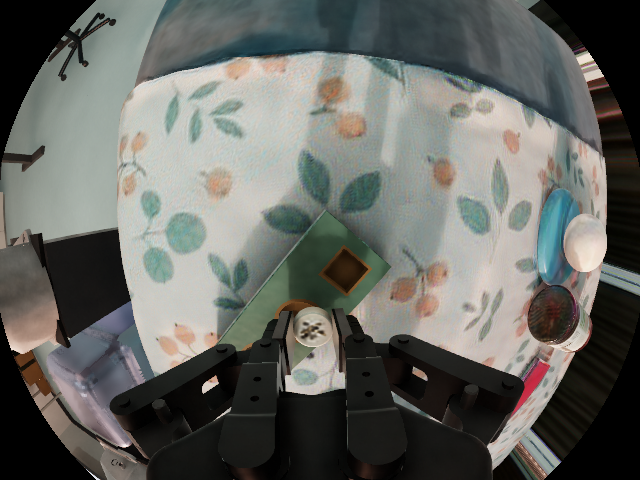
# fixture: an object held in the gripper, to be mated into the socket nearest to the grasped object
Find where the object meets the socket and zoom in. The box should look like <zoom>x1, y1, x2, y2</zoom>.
<zoom>240, 210, 380, 350</zoom>
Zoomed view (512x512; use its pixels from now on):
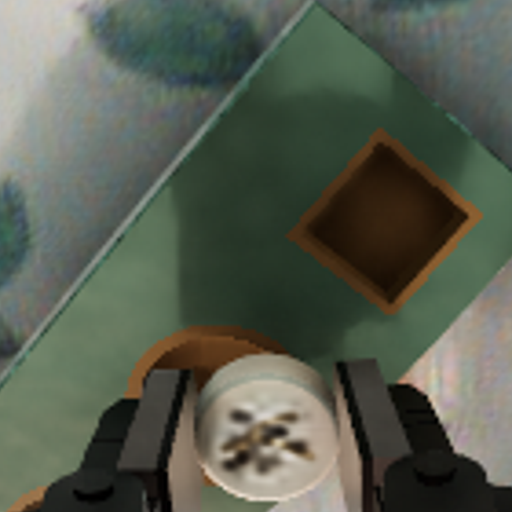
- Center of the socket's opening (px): (219, 409)
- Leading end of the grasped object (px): (267, 416)
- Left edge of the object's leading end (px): (197, 413)
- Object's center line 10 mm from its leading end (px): (267, 440)
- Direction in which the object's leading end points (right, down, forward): [-0.03, -0.04, 1.00]
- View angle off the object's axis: 23 degrees
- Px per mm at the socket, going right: 5.6
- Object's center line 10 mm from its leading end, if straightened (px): (268, 446)
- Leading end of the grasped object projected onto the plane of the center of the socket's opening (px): (266, 403)
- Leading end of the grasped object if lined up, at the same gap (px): (218, 422)
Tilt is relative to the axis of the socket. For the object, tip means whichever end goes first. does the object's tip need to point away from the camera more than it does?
no
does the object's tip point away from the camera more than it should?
yes
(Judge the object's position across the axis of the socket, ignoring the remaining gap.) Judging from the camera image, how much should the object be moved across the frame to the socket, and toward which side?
8 mm toward the left
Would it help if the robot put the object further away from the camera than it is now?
Yes
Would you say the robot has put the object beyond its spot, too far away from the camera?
No
